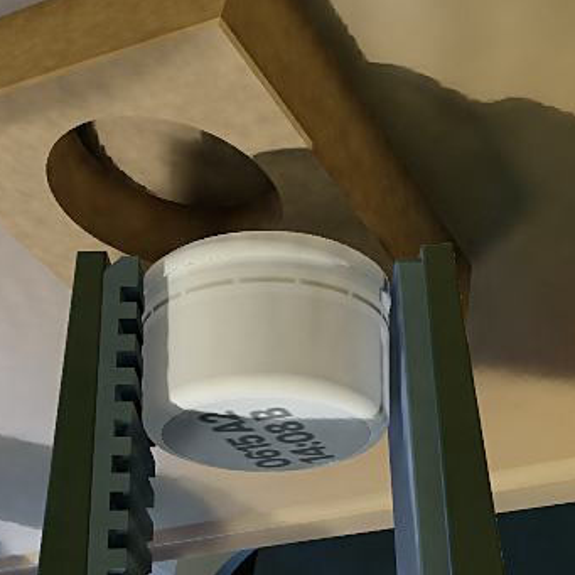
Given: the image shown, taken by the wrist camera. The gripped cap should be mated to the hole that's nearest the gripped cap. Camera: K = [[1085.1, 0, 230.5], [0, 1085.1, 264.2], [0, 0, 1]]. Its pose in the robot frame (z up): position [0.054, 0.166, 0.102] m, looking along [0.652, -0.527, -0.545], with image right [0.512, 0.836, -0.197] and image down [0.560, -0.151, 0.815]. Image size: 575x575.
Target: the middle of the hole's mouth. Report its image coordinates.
(163, 198)
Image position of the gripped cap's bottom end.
(264, 290)
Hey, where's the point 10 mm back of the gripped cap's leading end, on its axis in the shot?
(264, 362)
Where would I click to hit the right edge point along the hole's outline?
(281, 229)
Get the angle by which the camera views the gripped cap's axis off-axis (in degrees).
62
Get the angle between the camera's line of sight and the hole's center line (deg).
55
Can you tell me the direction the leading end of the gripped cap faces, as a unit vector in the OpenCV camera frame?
[0.01, -0.87, 0.49]
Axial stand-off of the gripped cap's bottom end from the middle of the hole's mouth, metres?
0.0119 m
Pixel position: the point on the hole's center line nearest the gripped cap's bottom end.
(142, 270)
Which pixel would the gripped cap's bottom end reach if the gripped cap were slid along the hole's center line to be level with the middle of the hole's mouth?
(280, 217)
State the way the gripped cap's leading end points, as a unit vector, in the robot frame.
[-0.17, -0.12, -0.98]
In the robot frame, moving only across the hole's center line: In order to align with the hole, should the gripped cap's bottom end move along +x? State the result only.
No
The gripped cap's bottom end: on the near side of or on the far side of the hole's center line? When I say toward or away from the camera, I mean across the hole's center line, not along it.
Near side
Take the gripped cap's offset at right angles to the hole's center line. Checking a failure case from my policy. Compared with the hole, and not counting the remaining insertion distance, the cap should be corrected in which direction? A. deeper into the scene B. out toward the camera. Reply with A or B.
A
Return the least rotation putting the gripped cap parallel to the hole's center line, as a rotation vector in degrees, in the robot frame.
[7, -10, 0]
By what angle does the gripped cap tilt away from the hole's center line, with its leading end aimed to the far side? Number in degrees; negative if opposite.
-3
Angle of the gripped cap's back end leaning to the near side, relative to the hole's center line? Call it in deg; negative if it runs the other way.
-3
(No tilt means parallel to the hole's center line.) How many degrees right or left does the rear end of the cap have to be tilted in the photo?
11° left.
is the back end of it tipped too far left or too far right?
right
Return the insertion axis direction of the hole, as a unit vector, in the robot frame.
[0.00, 0.00, -1.00]
